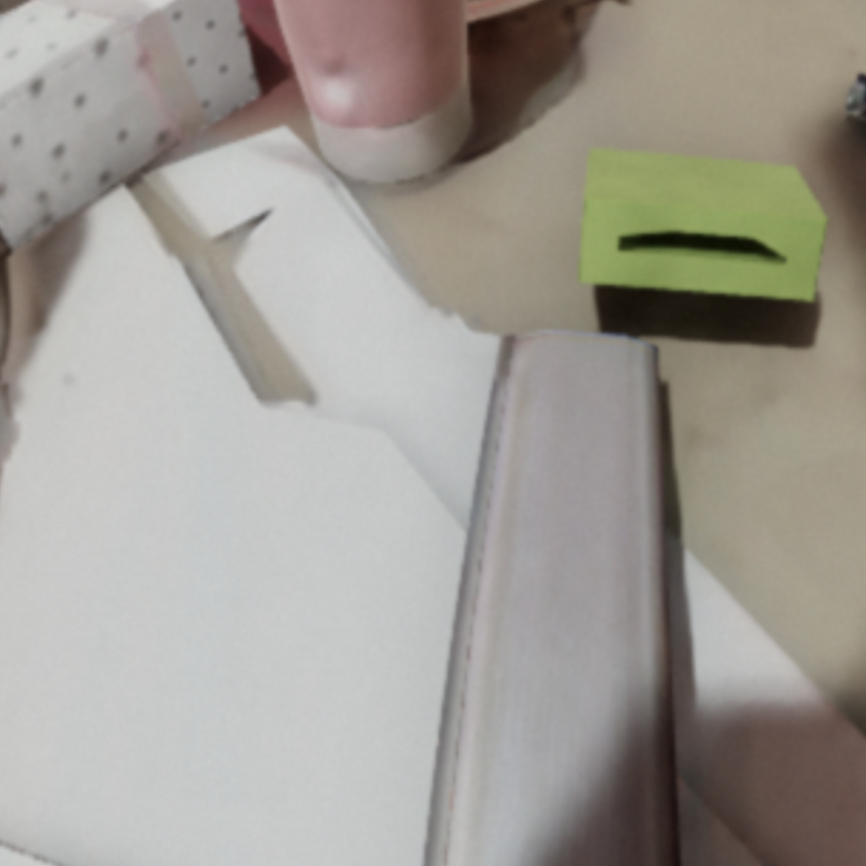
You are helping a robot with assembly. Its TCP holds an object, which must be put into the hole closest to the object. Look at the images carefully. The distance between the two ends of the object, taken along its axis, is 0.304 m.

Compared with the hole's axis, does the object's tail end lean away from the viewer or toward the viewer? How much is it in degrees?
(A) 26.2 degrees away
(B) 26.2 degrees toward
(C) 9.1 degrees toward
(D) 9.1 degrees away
D
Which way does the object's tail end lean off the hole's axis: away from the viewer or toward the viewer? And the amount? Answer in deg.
Away, 9.1 degrees
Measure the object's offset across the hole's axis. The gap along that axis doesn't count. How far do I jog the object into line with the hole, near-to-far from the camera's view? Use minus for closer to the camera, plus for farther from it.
-16 mm
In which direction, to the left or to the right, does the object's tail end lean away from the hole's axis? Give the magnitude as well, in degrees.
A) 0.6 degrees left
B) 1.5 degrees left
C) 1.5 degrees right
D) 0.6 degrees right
B
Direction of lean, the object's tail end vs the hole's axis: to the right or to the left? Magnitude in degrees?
Left, 1.5 degrees
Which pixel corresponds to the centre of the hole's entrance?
(704, 245)
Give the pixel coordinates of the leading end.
(579, 338)
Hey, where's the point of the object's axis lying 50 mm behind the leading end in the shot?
(567, 522)
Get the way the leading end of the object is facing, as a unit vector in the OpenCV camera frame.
[-0.04, -0.64, 0.77]
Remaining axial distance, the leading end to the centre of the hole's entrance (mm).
4 mm
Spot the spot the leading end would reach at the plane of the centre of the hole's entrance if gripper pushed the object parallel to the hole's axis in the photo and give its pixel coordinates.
(580, 331)
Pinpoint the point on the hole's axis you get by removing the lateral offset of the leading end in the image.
(705, 252)
